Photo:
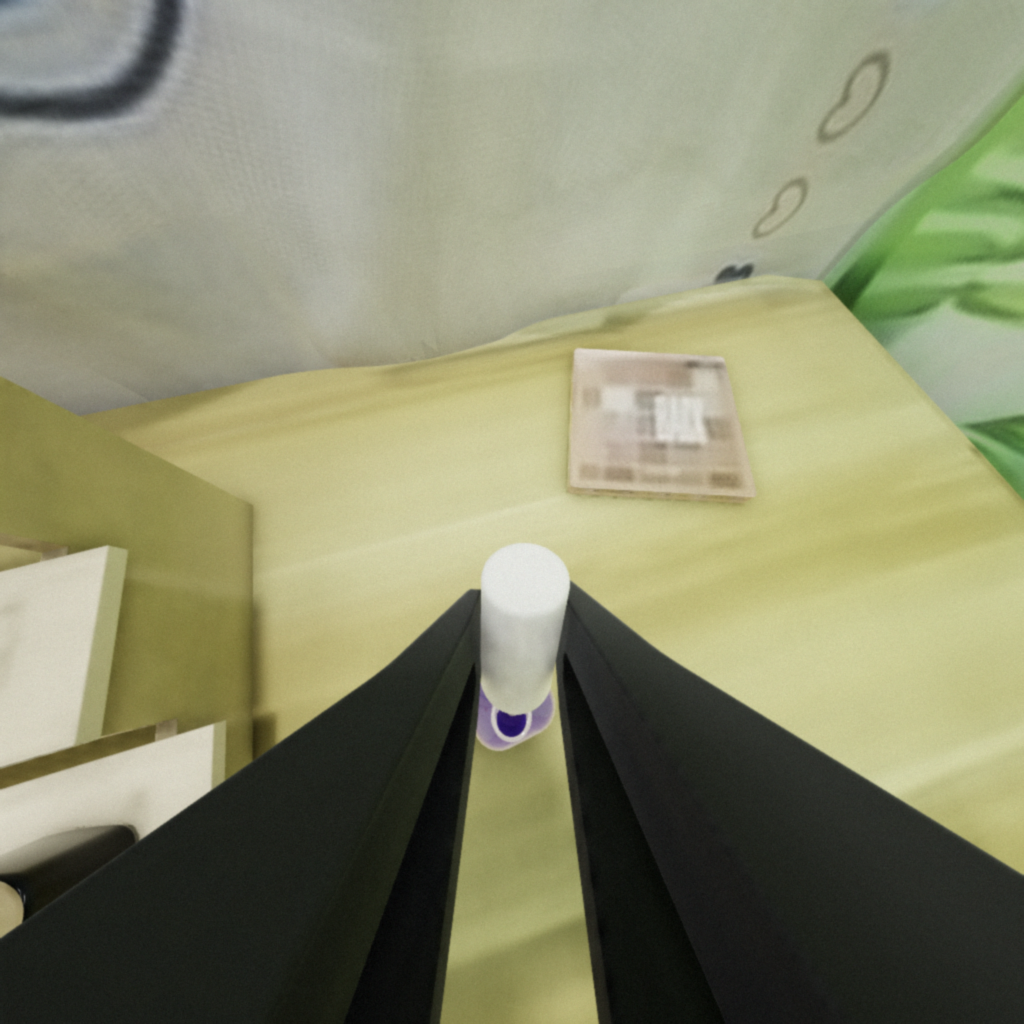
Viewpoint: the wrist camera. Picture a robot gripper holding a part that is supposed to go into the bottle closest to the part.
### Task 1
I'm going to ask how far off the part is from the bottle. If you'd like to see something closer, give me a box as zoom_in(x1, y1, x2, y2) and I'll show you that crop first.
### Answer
zoom_in(380, 660, 560, 840)
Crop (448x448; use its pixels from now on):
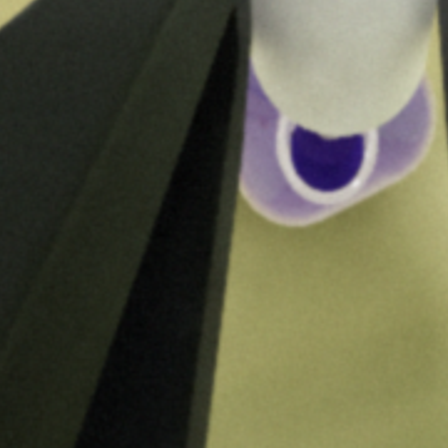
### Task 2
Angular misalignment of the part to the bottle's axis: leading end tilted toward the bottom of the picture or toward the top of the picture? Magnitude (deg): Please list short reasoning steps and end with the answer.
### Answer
Leading end at (329, 124)
30 mm back along its center line: (339, 27)
If it were straight, that would be at (330, 198)
The difference has a component of 164.2 px toward the top of the picture
At about 12.58 px/mm, that's 164.2 / 12.58 = 13.1 mm
Its rear end leans asin(13.1 / 30) = 26° that way, so its leading end points toward the bottom of the picture
Answer: 26° down
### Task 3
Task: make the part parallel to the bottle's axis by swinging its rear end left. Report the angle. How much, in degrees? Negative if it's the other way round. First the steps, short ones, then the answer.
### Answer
Leading end at (329, 124)
30 mm back along its center line: (339, 27)
If it were straight, that would be at (330, 198)
The difference has a component of 9.3 px right
At about 10.95 px/mm, that's 9.3 / 10.95 = 0.8 mm
Its rear end leans asin(0.8 / 30) = 2° that way, so its leading end points left
Answer: 2
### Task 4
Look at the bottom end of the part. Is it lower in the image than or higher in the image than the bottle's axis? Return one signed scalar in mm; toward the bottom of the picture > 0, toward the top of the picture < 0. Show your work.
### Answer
Leading end at (329, 124), bottle at (327, 148)
Gap along the axis ≈ 3.6 mm
Pushed straight in, it lands at (329, 118)
Its miss has a component of 29.5 px toward the top of the picture
Scale that way ≈ 9.27 px/mm
Offset = 29.5 / 9.27 = 3.2 mm
Answer: -3.2
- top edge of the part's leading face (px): (329, 106)
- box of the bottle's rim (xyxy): [291, 106, 363, 190]
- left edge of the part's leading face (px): (313, 124)
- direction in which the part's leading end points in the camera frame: [-0.03, 0.73, 0.68]
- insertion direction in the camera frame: [0.00, 0.36, 0.93]
